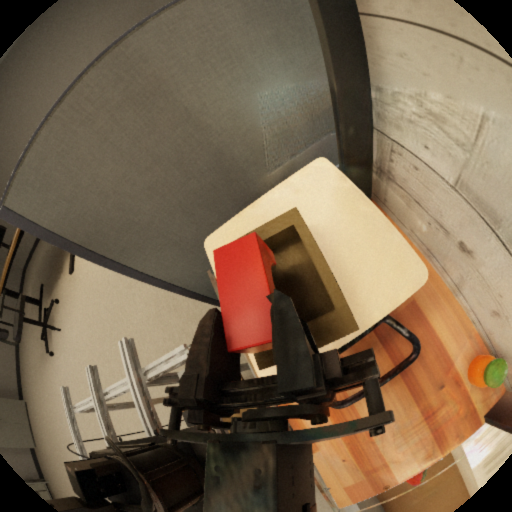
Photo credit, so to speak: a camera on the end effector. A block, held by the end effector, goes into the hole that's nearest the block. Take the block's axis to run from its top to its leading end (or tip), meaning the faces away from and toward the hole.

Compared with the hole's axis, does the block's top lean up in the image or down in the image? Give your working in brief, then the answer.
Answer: Leading end at [263, 301]
30 mm back along its center line: [241, 289]
If it were straight, that would be at [242, 291]
The difference has a component of 2.7 px up in the image
At about 1.91 px/mm, that's 2.7 / 1.91 = 1.4 mm
Its top leans asin(1.4 / 30) = 3° that way, so its leading end points down in the image
So: Up

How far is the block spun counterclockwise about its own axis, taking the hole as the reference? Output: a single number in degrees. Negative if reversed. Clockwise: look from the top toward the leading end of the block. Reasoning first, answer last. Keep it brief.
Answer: Across its leading end, its midline runs from [243, 308] to [285, 294]
Matched to the hole, that would run from [244, 310] to [284, 291]
So it's rolled about 6° clockwise
So: -6

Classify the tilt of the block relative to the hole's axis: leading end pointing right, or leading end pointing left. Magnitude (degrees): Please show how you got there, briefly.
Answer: Leading end at [263, 301]
30 mm back along its center line: [241, 289]
If it were straight, that would be at [242, 291]
The difference has a component of 0.6 px left
At about 1.77 px/mm, that's 0.6 / 1.77 = 0.3 mm
Its top leans asin(0.3 / 30) = 1° that way, so its leading end points right
So: Right, 1 degree

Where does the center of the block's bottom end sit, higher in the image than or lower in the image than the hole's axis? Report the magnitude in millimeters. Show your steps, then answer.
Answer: Leading end at [263, 301], hole at [290, 274]
Gap along the axis ≈ 3.9 mm
Pushed straight in, it lands at [266, 302]
Its miss has a component of 25.3 px down in the image
Scale that way ≈ 1.52 px/mm
Offset = 25.3 / 1.52 = 16.6 mm
So: Lower, 16.6 mm
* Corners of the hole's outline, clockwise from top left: [253, 245], [293, 224], [335, 309], [286, 331]
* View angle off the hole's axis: 22 degrees
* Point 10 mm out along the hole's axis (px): [286, 270]
